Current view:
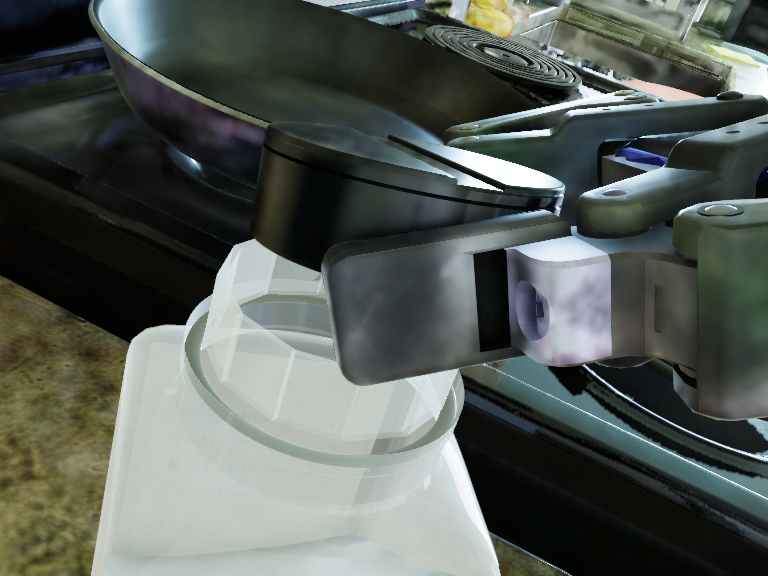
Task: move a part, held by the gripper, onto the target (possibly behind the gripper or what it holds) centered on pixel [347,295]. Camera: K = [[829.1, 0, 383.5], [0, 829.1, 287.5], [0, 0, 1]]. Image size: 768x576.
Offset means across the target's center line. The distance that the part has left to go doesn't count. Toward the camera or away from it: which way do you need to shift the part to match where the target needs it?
Toward
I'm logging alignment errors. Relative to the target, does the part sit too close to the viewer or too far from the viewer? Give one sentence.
It sits too far from the viewer.
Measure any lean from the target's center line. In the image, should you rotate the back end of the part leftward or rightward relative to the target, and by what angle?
Rightward, 6°
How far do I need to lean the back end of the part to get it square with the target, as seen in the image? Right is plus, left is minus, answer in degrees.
6°
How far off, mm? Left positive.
-6.4 mm
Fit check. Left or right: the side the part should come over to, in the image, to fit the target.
Left
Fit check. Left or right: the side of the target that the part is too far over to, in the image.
Right
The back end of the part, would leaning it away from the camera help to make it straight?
No
